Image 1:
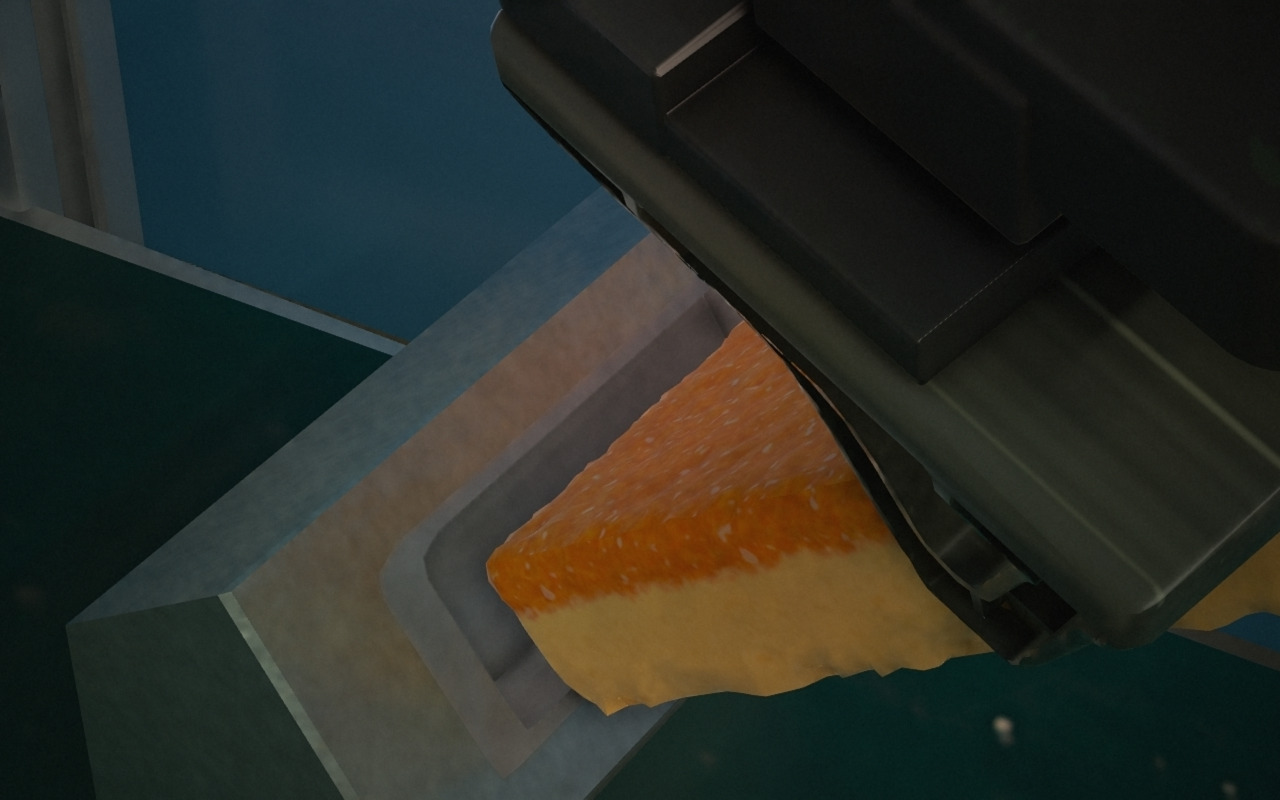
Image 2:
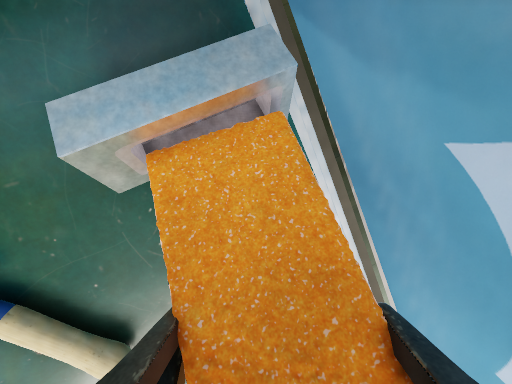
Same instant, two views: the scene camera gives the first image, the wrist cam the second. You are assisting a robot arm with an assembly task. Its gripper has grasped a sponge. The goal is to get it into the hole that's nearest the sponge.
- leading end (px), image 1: (718, 461)
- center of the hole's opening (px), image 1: (656, 467)
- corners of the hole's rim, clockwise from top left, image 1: (413, 553), (774, 228), (863, 394), (523, 737)
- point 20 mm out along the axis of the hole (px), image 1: (783, 440)
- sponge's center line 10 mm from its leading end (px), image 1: (772, 447)
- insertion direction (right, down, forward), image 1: [-0.68, 0.16, 0.72]
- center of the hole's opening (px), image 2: (207, 132)
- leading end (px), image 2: (218, 141)
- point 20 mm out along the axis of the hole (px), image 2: (223, 165)
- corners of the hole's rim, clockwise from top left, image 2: (127, 148), (271, 91), (269, 120), (149, 170)
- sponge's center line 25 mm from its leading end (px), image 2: (232, 183)
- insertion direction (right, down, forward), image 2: [-0.43, -0.85, 0.30]
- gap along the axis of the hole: 5.9 mm
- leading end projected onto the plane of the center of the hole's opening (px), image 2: (214, 132)
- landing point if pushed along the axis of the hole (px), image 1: (682, 468)
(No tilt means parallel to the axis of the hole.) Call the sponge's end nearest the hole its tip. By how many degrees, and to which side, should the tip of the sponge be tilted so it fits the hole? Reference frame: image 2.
6° to the left
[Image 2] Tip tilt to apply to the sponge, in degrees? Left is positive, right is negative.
+6°
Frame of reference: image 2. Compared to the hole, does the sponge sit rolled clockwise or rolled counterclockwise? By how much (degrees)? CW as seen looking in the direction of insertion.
2 degrees counterclockwise
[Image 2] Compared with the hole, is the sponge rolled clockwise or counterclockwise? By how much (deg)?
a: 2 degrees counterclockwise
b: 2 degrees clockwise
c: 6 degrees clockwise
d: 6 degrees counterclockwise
a
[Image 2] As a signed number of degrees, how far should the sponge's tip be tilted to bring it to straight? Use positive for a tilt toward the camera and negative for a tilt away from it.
+5°
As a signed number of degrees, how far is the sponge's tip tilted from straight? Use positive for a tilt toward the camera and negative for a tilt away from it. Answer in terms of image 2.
-5°
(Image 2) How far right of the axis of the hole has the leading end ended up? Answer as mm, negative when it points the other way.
3.1
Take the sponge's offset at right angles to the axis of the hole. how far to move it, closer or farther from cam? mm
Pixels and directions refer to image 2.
closer, 2.6 mm
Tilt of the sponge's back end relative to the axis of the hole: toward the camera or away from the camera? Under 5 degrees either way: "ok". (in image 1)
toward
